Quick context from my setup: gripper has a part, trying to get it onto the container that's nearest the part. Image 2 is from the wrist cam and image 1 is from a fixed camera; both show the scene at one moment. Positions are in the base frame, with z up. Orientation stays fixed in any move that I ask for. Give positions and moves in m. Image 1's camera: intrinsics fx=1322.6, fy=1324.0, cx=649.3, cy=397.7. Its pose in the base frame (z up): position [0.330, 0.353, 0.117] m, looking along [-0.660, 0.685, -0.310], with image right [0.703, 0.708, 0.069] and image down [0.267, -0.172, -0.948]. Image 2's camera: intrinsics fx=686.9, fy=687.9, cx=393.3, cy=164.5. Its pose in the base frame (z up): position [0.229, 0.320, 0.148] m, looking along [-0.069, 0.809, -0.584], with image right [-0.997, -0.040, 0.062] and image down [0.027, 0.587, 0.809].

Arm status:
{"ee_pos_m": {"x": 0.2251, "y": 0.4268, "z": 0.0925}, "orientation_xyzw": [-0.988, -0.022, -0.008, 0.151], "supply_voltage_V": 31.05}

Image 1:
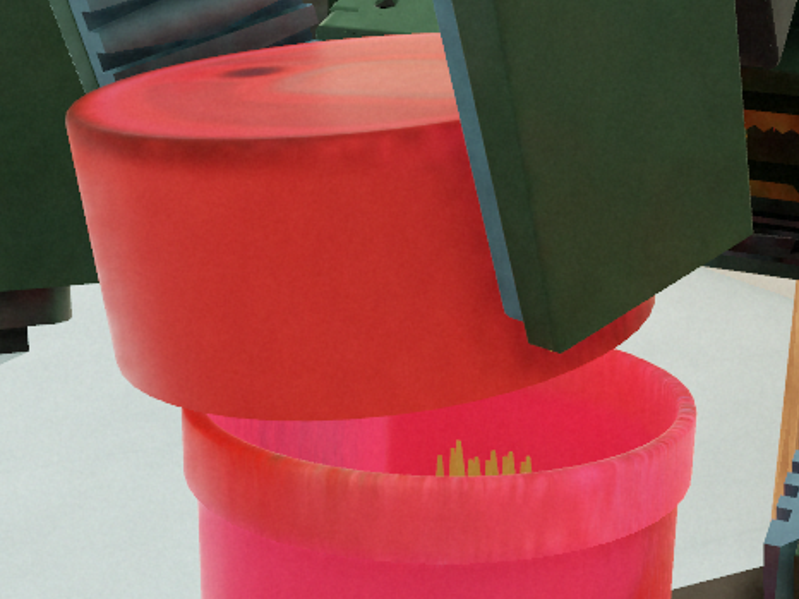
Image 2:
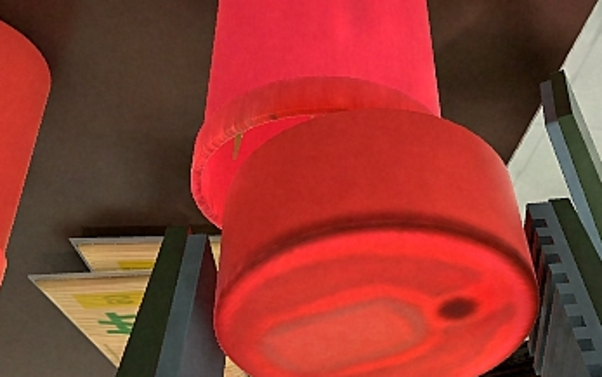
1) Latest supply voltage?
31.05 V

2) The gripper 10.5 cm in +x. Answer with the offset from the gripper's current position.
{"x": 0.1050, "y": 0.0000, "z": 0.0000}

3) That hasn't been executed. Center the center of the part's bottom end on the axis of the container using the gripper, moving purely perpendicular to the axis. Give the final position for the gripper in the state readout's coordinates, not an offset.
{"x": 0.2333, "y": 0.4273, "z": 0.0925}
